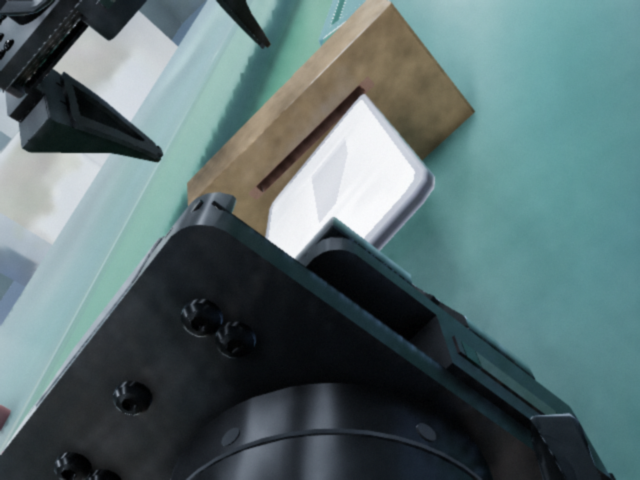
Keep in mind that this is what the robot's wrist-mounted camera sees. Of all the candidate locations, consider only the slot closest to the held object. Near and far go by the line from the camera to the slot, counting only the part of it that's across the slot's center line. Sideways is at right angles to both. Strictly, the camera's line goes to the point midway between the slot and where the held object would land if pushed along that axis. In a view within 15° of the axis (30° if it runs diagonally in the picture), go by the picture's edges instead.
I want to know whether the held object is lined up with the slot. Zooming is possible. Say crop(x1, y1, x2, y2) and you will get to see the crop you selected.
crop(140, 40, 470, 370)
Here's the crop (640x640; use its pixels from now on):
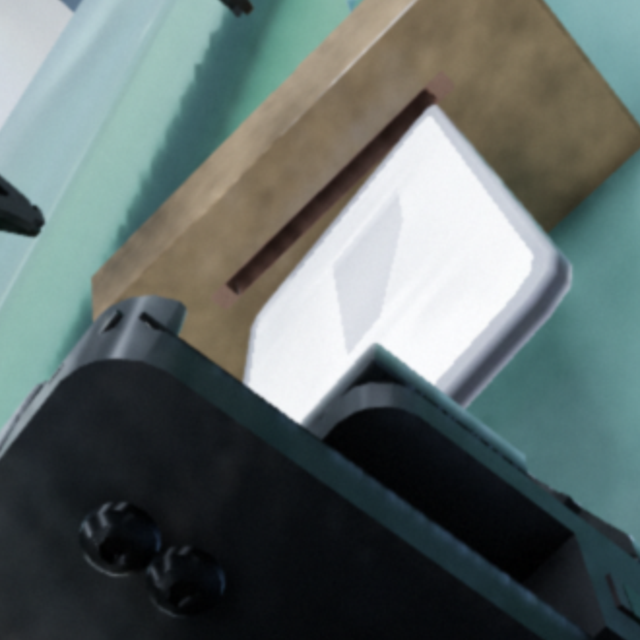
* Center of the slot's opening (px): (329, 194)
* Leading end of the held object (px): (345, 218)
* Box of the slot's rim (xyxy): [224, 86, 439, 296]
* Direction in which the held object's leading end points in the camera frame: [-0.03, -0.37, 0.93]
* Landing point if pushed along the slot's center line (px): (333, 199)
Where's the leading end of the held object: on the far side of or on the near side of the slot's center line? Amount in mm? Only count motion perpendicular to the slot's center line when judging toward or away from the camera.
Far side, 2.0 mm
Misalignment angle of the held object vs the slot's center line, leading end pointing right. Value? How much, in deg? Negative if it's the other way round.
5
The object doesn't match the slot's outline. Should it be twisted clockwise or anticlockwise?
clockwise
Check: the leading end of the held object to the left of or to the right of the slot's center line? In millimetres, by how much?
Right, 0.2 mm
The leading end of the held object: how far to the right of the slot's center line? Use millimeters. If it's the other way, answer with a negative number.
0.2
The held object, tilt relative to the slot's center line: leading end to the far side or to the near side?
Far side
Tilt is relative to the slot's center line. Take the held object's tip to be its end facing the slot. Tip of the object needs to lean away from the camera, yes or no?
No
